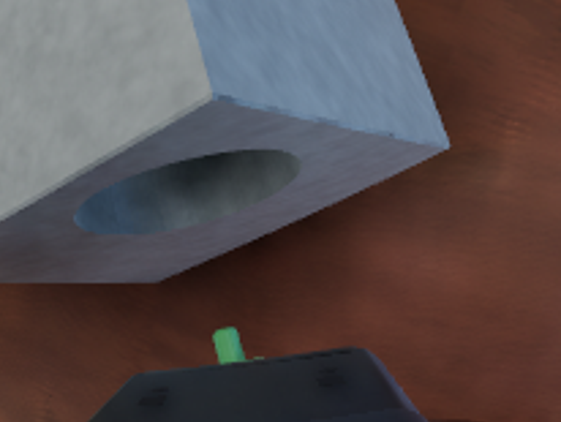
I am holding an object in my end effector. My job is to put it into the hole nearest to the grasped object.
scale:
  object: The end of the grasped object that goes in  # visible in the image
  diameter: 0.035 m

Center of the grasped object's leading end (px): (223, 329)
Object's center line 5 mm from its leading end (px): (231, 356)
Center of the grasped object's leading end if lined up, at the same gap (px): (223, 323)
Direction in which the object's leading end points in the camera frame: [-0.27, -0.81, 0.52]
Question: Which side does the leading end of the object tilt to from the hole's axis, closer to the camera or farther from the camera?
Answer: Farther
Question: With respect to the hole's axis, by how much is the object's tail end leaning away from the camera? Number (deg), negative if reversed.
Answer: -6
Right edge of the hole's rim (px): (302, 166)
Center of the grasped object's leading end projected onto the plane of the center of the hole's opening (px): (191, 209)
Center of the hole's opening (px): (188, 196)
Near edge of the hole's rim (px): (179, 160)
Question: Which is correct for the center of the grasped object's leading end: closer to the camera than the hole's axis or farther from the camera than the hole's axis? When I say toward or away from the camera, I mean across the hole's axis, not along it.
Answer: Farther
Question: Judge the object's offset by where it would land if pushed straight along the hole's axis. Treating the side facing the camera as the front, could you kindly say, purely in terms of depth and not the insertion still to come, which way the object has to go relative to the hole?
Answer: Toward the front
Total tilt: 6°
